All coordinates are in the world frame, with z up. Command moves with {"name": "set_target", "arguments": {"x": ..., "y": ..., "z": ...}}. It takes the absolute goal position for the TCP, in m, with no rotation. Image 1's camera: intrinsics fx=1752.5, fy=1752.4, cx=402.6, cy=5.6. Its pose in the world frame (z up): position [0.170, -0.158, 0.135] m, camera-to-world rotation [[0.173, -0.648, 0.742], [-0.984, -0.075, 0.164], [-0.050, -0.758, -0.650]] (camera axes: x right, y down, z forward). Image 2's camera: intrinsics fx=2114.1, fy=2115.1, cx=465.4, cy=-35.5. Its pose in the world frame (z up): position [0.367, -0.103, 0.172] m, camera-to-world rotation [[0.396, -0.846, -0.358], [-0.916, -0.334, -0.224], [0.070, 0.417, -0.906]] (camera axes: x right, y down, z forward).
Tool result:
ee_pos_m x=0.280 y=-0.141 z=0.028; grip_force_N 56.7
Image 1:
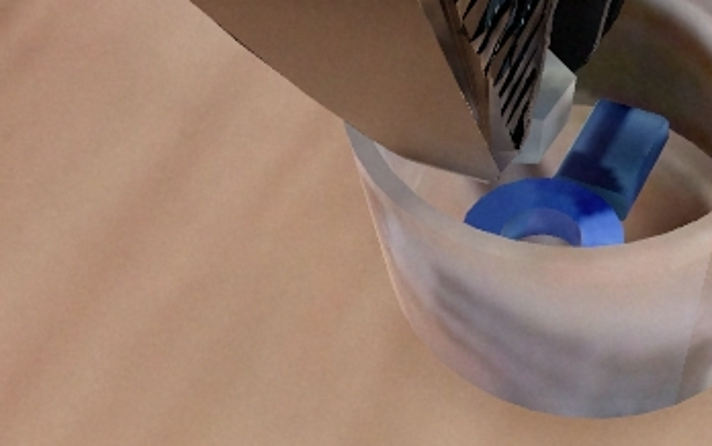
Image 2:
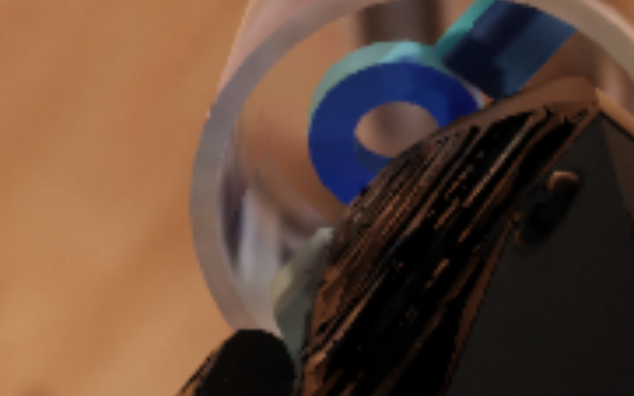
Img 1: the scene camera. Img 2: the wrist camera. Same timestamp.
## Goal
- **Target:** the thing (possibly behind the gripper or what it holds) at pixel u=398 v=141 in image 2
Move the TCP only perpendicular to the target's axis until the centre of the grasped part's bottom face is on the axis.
{"name": "set_target", "arguments": {"x": 0.284, "y": -0.145, "z": 0.028}}

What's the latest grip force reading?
56.7 N
